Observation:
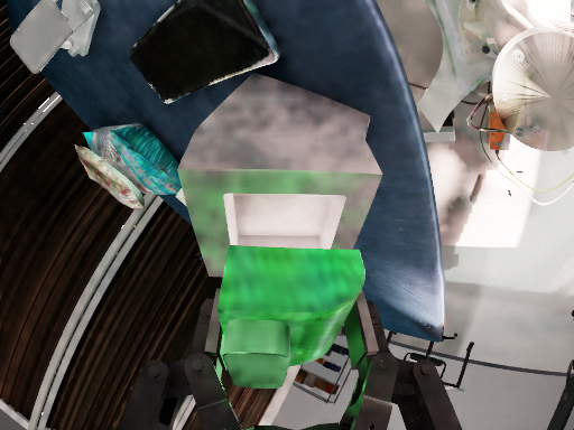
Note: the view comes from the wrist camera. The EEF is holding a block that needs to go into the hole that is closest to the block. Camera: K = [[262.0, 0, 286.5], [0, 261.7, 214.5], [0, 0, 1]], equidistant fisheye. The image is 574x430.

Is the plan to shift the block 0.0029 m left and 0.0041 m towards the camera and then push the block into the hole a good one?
No. Tilt the block's tail end 7.7° away from the camera, pivoting on its leading end. Then make that move, and slide it straight in.
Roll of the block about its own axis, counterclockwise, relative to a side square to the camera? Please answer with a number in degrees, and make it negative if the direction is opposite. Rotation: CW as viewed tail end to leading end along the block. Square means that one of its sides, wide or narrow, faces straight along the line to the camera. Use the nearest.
-5.8
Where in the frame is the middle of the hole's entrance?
[282, 237]
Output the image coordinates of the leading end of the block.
[289, 288]
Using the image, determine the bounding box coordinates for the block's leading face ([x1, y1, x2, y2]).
[228, 242, 360, 317]
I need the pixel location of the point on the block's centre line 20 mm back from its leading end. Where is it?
[290, 320]
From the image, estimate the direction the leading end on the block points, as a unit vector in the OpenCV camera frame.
[-0.02, -0.63, 0.77]
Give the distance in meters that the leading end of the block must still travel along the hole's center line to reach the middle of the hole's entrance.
0.0330 m
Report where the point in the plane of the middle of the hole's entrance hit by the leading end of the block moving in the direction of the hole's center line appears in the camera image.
[287, 240]
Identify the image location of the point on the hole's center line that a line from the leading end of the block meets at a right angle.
[284, 285]
